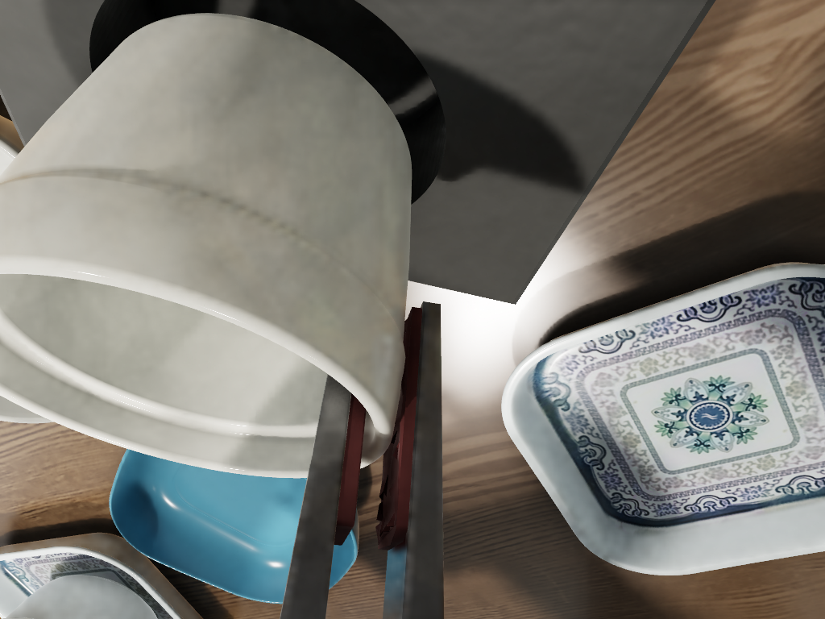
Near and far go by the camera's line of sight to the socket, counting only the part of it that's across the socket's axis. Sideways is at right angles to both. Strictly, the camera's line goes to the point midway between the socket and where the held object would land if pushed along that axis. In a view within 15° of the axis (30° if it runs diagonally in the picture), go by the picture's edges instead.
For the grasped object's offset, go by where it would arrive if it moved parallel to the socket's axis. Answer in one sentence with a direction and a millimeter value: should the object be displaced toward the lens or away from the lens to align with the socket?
It should be displaced 4.2 mm toward the lens.
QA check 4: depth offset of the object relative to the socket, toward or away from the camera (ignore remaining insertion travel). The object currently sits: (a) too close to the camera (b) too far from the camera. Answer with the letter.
b
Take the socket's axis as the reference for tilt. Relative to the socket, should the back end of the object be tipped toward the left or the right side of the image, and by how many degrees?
Toward the right side, 2 degrees
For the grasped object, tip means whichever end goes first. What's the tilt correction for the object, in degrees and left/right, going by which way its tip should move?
2° left
